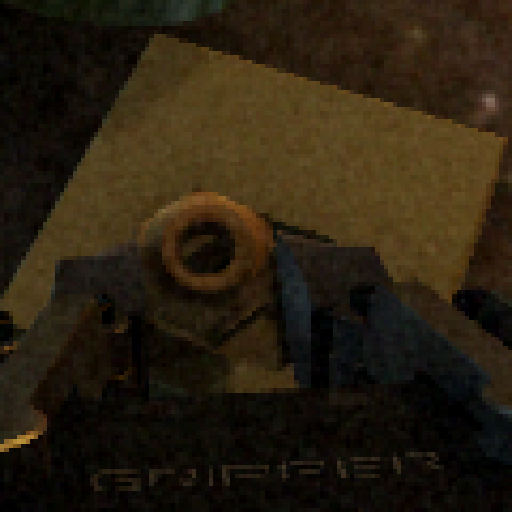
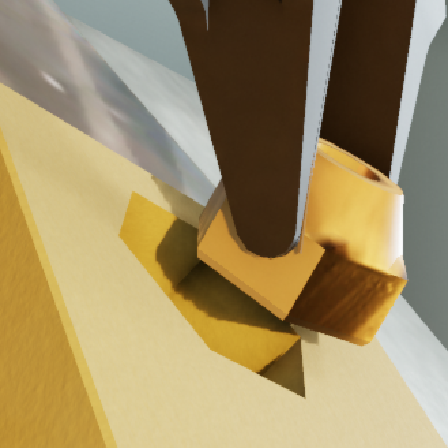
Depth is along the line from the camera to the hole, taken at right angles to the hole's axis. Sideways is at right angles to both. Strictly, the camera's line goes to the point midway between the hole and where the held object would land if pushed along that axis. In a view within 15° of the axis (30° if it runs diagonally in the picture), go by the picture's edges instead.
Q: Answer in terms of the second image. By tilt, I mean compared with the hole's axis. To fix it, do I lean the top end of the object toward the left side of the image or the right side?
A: Right side
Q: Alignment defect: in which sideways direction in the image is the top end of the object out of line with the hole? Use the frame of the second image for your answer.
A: Left
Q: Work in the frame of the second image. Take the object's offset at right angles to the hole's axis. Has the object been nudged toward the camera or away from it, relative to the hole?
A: Away from it
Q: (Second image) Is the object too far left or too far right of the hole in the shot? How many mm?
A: Right, 5.0 mm
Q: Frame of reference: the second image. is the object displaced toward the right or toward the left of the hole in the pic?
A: toward the right
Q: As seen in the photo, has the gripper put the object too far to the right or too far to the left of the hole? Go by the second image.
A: It has put it too far to the right.
